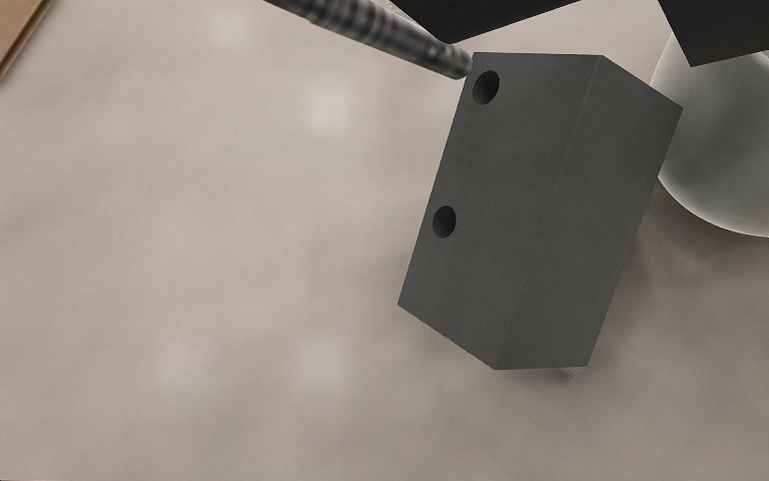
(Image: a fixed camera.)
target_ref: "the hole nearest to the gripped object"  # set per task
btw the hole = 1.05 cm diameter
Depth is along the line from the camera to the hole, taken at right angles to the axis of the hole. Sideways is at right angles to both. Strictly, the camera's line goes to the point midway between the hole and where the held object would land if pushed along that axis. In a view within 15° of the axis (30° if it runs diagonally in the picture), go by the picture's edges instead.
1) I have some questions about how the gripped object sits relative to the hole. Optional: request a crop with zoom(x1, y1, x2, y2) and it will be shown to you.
zoom(350, 0, 550, 200)
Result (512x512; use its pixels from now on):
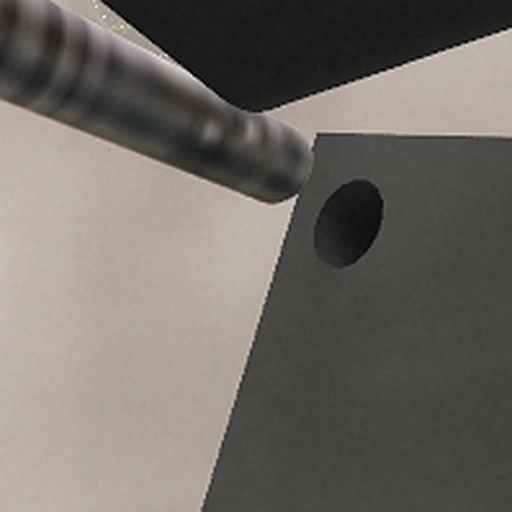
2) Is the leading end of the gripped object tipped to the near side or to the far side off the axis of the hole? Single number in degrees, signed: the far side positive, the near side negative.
-2
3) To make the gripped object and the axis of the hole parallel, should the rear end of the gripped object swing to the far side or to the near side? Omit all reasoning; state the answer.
near side
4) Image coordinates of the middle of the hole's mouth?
[347, 224]
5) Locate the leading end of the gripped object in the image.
[290, 170]
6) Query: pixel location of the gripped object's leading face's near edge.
[312, 180]
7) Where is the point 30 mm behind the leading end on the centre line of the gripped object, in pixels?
[74, 73]
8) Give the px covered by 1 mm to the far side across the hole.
5.8
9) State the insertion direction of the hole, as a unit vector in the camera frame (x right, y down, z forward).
[0.78, 0.13, 0.61]
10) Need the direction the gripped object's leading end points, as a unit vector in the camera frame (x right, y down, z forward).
[0.80, 0.13, 0.58]
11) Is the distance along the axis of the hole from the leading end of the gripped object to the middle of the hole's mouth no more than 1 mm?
no
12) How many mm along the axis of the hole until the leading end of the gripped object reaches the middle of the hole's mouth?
11 mm
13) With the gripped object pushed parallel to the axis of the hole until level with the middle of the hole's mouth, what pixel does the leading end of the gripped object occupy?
[357, 202]
